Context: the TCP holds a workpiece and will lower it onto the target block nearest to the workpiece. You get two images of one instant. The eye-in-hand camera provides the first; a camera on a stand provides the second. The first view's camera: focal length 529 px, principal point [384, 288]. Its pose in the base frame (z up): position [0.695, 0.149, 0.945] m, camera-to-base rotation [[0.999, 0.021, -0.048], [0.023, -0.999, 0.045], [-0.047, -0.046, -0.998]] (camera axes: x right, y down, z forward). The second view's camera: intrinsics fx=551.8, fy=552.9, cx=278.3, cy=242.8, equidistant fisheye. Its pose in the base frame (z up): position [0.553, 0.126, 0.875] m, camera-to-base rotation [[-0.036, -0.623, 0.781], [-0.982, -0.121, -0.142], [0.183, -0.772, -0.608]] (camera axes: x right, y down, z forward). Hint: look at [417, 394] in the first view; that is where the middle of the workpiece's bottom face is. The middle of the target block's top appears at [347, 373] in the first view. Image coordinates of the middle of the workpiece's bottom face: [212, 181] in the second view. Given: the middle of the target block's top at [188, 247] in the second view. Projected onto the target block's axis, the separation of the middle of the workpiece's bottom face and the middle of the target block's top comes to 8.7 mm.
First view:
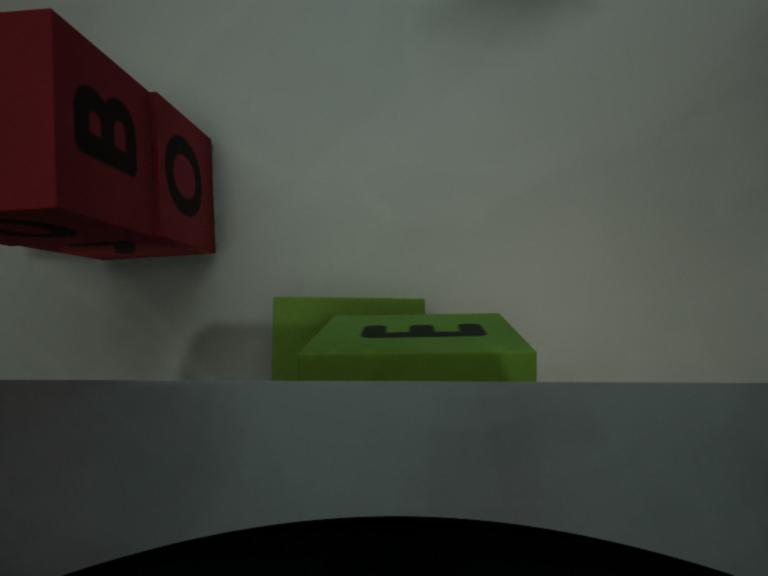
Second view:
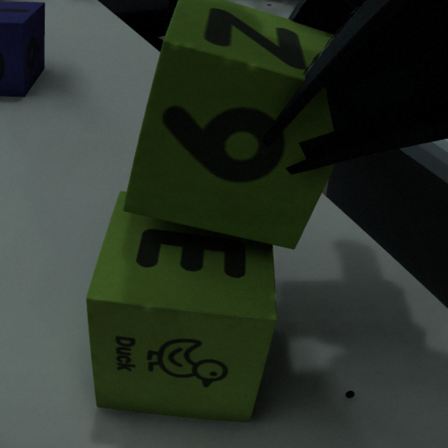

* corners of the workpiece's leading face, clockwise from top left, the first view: [333, 315], [499, 312], [500, 472], [339, 472]
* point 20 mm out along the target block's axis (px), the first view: [339, 382]
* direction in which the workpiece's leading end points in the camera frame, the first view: [0.06, -0.11, 0.99]
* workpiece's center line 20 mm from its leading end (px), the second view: [231, 126]
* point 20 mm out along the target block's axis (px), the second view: [195, 188]
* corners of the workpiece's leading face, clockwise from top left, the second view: [145, 124], [281, 159], [294, 250], [122, 211]
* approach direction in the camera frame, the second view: [-0.18, 0.77, 0.61]
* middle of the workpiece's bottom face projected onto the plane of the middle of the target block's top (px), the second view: [209, 204]
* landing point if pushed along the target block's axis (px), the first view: [417, 390]

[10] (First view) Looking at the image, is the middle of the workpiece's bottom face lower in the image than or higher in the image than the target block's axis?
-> lower

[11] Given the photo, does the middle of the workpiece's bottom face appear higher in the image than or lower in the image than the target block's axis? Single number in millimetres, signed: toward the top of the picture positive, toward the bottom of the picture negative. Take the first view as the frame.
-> -5.1

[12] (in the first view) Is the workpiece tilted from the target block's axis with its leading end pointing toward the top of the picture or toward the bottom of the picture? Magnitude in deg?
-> 8.9° up

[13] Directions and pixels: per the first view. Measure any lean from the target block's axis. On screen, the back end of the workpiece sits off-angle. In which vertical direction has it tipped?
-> Down

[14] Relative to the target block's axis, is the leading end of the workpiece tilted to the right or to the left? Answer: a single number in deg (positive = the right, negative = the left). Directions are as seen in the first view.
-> 1.0

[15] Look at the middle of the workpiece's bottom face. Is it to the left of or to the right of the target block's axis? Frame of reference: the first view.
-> right

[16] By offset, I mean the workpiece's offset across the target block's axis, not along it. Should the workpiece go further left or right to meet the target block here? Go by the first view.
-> left

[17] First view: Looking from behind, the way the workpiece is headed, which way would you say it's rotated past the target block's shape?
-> Counterclockwise.
